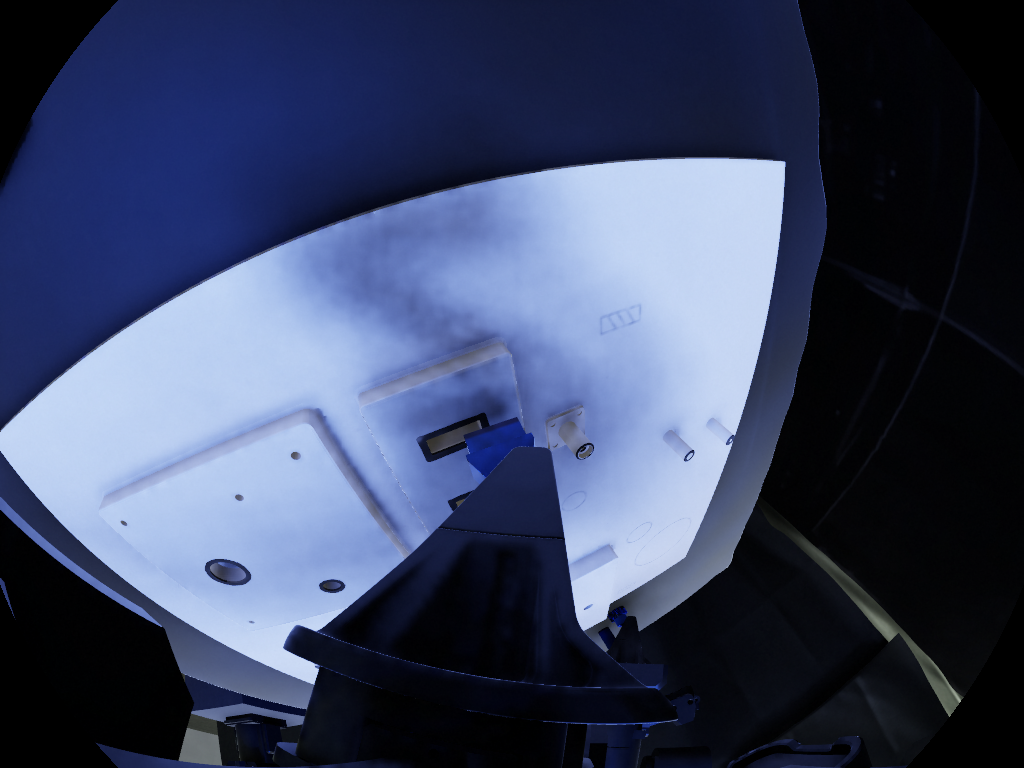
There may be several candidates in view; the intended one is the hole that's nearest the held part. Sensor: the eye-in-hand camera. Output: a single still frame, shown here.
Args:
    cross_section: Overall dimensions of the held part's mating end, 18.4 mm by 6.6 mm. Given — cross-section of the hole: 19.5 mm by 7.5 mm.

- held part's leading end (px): x=491, y=432
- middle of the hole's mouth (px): x=455, y=437
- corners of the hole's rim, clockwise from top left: x=425, y=440, x=480, y=419, x=484, y=435, x=432, y=455
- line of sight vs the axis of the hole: 43 degrees
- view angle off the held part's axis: 48 degrees
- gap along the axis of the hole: 6 mm
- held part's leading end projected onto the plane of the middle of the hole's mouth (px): x=486, y=422
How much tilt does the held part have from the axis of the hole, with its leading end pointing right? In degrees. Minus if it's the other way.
5
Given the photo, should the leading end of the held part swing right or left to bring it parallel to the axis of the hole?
left
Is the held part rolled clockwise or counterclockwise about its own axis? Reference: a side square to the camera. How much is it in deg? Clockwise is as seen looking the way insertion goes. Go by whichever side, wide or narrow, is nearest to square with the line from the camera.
6 degrees clockwise
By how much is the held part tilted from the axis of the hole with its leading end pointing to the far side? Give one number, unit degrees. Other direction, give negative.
-4
